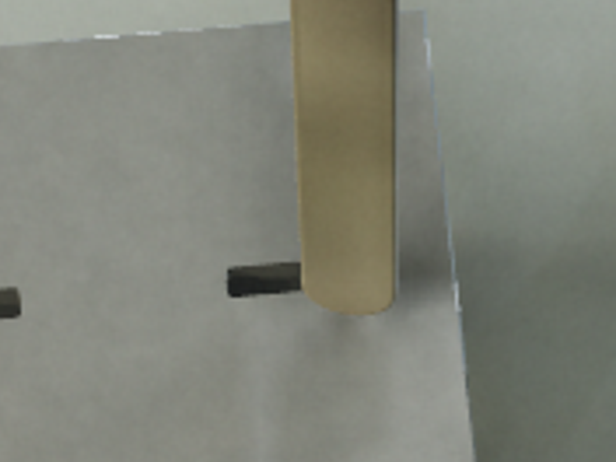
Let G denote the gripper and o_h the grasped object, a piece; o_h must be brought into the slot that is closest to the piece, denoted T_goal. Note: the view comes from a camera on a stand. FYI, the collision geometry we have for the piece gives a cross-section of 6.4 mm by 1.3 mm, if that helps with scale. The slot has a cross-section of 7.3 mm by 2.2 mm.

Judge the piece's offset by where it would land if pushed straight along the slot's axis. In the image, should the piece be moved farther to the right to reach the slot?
No
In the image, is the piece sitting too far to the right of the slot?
Yes
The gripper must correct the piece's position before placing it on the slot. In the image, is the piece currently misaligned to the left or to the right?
To the right
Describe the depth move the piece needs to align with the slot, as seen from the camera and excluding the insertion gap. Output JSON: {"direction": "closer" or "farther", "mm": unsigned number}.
{"direction": "farther", "mm": 2.5}
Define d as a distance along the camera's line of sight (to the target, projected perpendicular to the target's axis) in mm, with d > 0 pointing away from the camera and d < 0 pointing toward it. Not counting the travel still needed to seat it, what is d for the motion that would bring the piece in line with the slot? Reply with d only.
2.5
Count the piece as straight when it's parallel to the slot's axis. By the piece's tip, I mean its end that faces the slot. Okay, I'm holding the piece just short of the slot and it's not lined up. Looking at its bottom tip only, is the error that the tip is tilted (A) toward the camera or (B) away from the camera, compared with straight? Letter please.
A
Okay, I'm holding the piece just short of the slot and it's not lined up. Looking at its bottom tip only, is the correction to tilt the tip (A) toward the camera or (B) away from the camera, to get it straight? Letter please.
B
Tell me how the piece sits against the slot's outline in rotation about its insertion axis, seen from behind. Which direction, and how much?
Clockwise, 15 degrees
